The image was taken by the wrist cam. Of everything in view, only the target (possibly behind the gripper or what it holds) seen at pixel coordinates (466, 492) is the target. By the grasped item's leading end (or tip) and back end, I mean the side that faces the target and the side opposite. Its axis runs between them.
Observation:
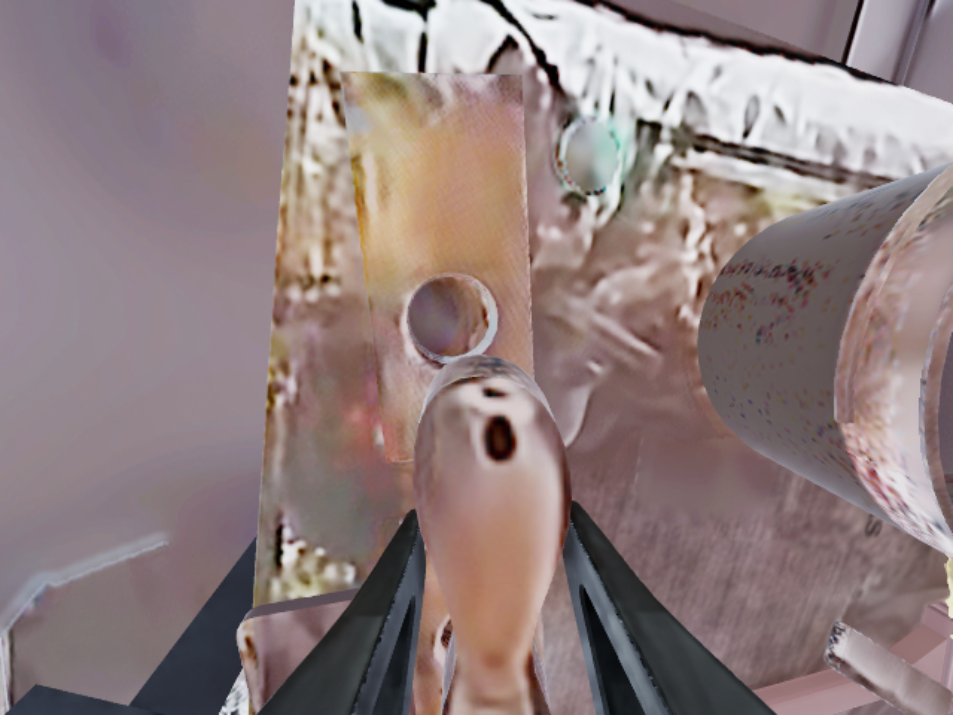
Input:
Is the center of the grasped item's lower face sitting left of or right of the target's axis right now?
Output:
Right
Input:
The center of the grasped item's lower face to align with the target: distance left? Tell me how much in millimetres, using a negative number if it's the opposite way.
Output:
3.0
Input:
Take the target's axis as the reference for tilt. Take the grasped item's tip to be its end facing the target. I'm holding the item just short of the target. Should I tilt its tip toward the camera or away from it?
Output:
Toward the camera.
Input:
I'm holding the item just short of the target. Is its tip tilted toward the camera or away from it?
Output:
Away from the camera.
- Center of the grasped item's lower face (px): x=486, y=543
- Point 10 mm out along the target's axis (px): x=469, y=507
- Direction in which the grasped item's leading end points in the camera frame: [0.03, -0.15, 0.99]
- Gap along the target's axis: 29.4 mm
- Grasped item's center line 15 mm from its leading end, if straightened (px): x=495, y=581
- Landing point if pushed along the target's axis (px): x=474, y=491
